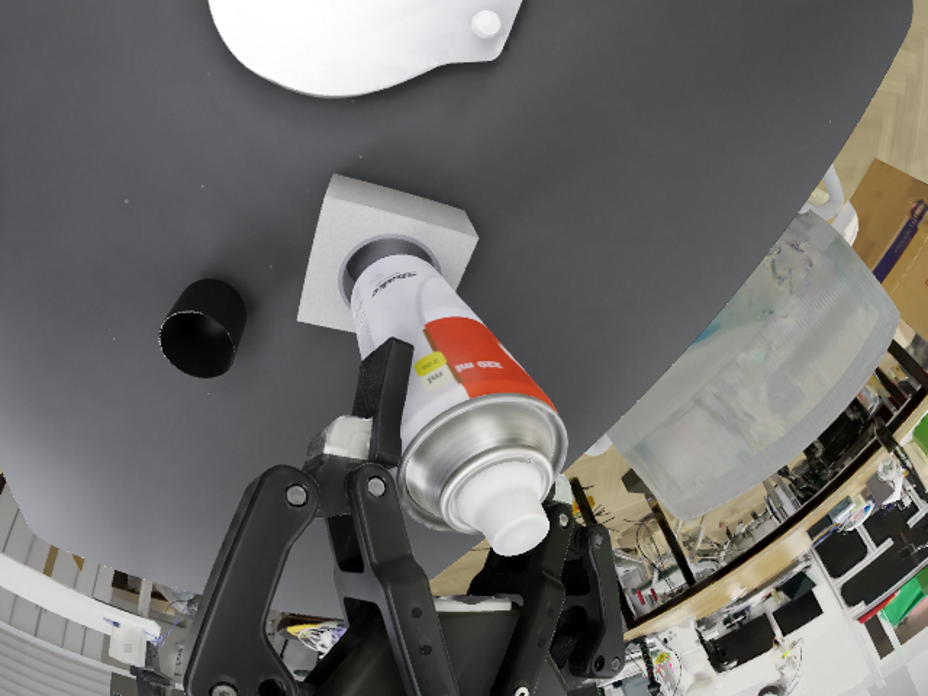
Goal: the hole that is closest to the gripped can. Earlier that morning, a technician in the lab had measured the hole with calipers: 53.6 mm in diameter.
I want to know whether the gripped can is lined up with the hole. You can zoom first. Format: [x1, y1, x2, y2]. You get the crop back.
[200, 130, 690, 620]
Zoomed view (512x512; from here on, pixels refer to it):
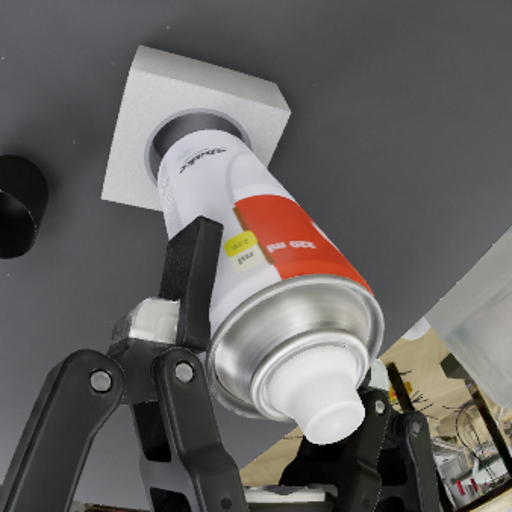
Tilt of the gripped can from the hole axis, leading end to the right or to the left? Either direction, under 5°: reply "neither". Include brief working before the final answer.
Leading end at (206, 175)
50 mm back along its center line: (226, 214)
If it were straight, that would be at (212, 234)
The difference has a component of 15.1 px to the right
At about 2.28 px/mm, that's 15.1 / 2.28 = 6.6 mm
Its back end leans asin(6.6 / 50) = 8° that way, so its leading end points to the left
Final answer: Left
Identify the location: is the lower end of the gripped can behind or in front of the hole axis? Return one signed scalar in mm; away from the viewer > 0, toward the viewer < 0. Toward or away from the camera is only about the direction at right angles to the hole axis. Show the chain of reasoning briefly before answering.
Leading end at (206, 175), hole at (198, 158)
Gap along the axis ≈ 7.1 mm
Pushed straight in, it lands at (205, 169)
Its miss has a component of 11.4 px away from the viewer
Scale that way ≈ 1.6 px/mm
Offset = 11.4 / 1.6 = 7.1 mm
Final answer: +7.1
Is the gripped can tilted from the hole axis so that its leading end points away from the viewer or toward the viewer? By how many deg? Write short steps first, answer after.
Leading end at (206, 175)
50 mm back along its center line: (226, 214)
If it were straight, that would be at (212, 234)
The difference has a component of 16.8 px toward the viewer
At about 1.8 px/mm, that's 16.8 / 1.8 = 9.3 mm
Its back end leans asin(9.3 / 50) = 11° that way, so its leading end points away from the viewer
Final answer: 11° away
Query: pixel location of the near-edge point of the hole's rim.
(194, 112)
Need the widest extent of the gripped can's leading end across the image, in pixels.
97
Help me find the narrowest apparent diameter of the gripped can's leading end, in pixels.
89
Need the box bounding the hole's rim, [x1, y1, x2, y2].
[148, 112, 247, 199]
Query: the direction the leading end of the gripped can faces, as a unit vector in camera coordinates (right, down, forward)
[-0.31, -0.44, 0.84]
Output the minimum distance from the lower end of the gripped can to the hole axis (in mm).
7.9
